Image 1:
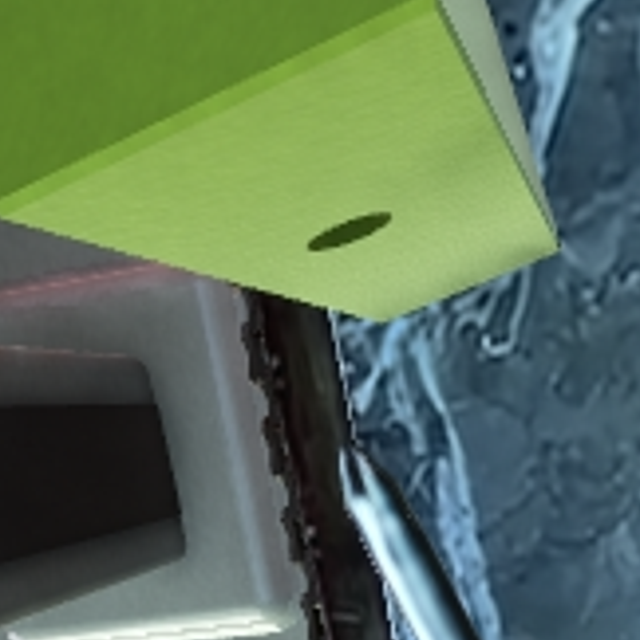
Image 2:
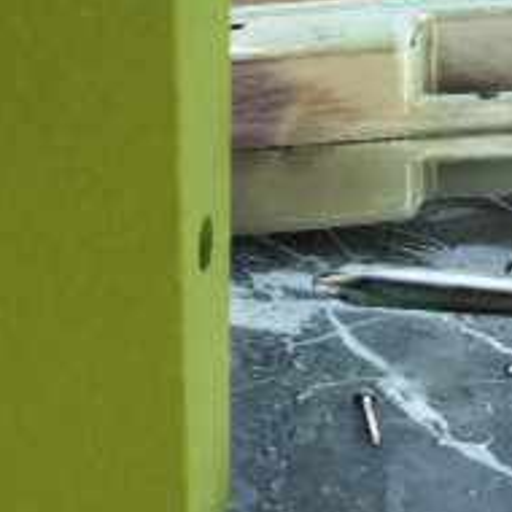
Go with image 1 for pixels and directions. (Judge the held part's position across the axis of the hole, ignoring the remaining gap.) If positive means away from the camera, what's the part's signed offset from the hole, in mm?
+2.2 mm

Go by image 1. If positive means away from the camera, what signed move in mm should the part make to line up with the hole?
-2.2 mm

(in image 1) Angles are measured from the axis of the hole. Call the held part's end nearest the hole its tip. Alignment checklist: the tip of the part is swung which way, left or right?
left

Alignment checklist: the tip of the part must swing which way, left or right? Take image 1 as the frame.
right

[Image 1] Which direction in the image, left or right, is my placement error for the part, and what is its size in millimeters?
Left, 7.1 mm

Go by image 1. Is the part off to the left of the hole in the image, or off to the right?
It's off to the left.

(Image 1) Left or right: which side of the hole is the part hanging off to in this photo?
left
